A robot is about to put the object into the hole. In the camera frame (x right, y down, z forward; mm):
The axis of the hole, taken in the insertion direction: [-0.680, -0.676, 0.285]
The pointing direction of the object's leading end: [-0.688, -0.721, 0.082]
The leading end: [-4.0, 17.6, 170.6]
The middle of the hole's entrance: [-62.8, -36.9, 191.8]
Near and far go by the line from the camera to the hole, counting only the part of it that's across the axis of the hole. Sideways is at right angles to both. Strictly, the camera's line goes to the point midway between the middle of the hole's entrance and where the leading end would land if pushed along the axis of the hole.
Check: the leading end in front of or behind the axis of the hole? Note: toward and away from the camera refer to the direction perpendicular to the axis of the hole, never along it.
Behind
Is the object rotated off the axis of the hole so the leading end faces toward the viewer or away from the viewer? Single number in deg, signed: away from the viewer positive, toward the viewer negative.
-12
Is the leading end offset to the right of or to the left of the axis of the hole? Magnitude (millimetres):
Right, 3.0 mm
